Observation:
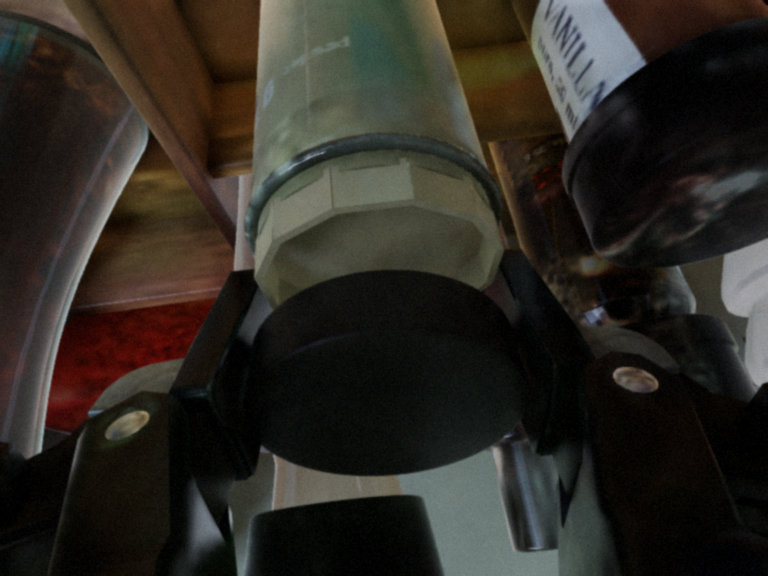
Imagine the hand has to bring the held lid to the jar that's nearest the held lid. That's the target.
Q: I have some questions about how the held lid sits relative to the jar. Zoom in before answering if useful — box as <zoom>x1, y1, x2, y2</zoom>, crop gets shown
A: <zoom>160, 70, 590, 500</zoom>
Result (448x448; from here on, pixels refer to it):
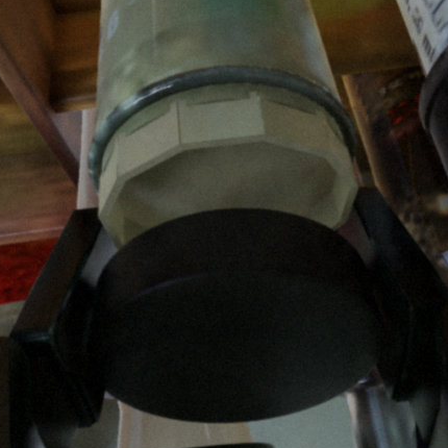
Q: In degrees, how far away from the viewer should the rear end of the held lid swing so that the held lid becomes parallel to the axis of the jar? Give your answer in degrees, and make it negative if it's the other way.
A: +15
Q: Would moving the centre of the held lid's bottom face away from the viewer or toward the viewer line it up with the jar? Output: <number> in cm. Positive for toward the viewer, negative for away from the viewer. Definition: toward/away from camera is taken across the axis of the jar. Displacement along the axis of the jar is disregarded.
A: +1.28
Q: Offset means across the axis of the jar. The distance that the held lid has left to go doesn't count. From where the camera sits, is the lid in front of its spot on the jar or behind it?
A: behind
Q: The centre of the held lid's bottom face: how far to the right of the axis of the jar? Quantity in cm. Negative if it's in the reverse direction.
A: -0.14
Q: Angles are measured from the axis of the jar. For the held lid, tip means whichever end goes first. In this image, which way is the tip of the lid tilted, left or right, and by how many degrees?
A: Right, 2 degrees
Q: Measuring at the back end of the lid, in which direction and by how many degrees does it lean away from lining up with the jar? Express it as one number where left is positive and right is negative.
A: +2°
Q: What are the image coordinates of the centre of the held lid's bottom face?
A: [233, 305]
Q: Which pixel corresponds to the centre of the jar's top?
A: [230, 219]
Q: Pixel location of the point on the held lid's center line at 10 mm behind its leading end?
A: [236, 354]
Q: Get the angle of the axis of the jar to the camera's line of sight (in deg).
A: 60 deg
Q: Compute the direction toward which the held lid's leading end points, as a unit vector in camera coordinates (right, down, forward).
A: [-0.06, -0.71, 0.70]
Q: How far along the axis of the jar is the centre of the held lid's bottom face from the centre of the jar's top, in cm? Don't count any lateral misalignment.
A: 1.11 cm
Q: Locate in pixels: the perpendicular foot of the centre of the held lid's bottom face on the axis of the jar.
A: [237, 277]
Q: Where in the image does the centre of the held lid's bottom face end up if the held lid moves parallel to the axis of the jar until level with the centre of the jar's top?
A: [227, 252]
